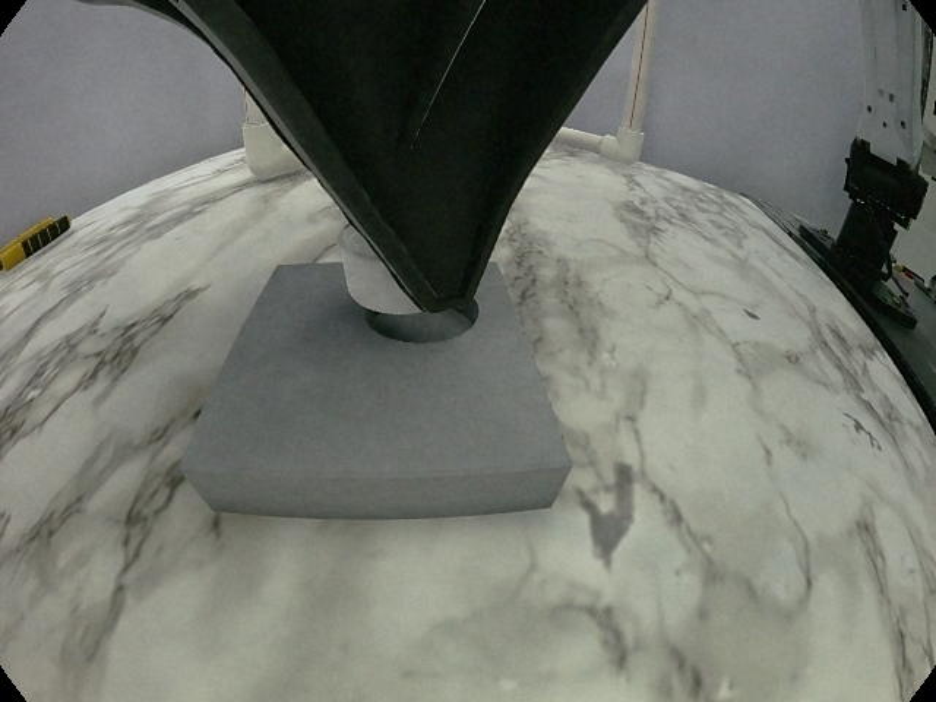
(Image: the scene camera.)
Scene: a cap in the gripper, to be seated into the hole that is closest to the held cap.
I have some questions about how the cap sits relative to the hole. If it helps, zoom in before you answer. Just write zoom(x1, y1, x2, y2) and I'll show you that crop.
zoom(260, 120, 550, 410)
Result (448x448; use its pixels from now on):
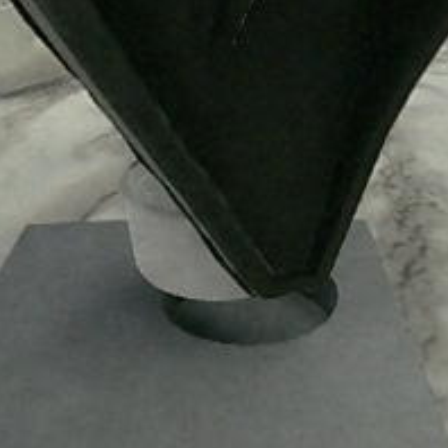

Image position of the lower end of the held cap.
(226,250)

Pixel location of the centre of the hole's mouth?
(248,289)

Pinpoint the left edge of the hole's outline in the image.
(158,290)

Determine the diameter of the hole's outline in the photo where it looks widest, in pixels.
180 px

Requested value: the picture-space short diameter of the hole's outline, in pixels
100 px

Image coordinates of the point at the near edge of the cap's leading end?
(224,304)

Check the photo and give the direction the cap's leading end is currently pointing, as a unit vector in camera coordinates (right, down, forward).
[-0.03, 0.74, 0.67]

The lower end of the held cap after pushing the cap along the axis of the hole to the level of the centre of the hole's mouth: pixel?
(226,295)

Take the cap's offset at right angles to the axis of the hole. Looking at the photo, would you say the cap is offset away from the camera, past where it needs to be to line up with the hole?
No

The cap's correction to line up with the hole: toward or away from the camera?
Away

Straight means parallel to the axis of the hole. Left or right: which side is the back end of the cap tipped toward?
Left

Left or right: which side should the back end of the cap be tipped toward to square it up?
Right

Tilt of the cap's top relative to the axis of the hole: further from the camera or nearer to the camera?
nearer

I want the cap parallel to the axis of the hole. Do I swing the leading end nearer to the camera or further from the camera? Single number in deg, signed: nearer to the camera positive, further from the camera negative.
+2
